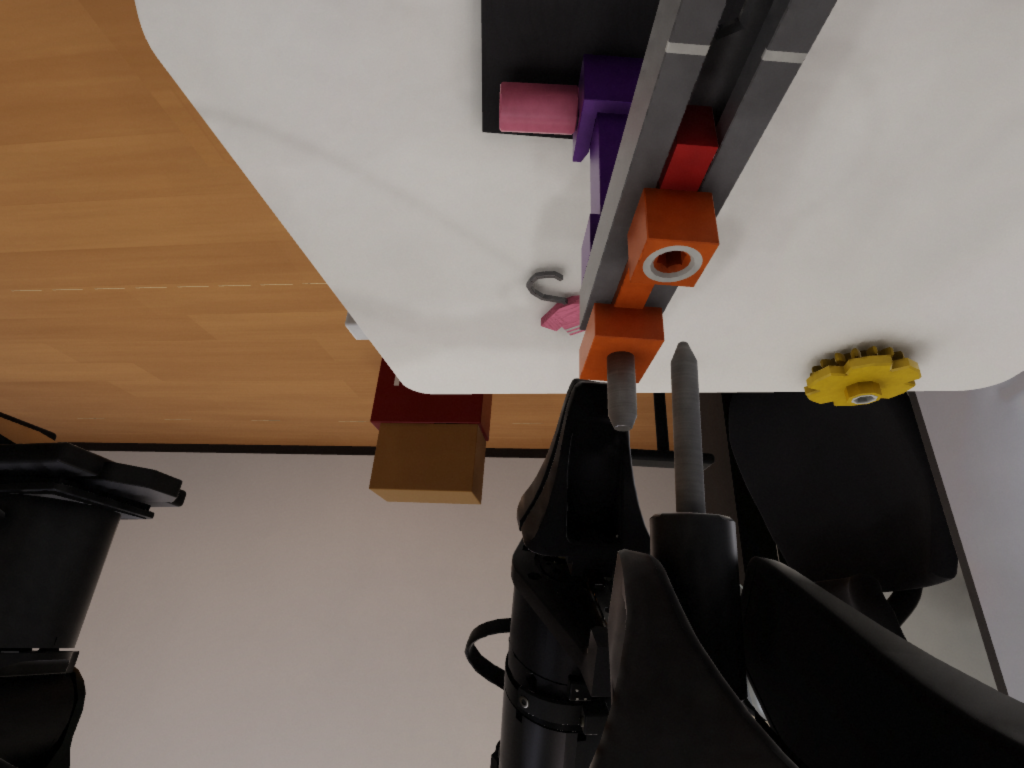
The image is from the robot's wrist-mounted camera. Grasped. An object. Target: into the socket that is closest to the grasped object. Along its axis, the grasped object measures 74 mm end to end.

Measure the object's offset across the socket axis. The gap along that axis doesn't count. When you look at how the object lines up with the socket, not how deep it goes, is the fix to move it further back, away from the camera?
Yes

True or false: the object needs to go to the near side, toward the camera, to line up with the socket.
False

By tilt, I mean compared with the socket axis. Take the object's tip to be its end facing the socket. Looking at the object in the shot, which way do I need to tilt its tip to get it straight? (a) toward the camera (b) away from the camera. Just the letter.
b

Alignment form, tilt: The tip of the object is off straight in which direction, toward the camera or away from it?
The tip is off straight by 7° toward the camera.

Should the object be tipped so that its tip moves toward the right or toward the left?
Its tip should move toward the left.

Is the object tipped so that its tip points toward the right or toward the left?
Its tip points toward the right.

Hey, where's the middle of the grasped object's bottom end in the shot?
(682, 342)

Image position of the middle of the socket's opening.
(672, 264)

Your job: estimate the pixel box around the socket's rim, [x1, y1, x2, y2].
[652, 252, 692, 276]

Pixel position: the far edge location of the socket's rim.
(673, 276)

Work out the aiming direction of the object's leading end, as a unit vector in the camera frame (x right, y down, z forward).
[0.06, -0.95, 0.31]

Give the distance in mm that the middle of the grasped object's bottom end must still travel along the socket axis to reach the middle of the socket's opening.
24.6 mm

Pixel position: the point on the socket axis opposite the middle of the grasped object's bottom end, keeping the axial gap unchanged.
(680, 346)

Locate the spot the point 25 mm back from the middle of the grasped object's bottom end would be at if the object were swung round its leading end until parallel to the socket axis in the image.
(692, 442)

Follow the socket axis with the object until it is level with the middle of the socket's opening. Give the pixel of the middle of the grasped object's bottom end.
(674, 260)
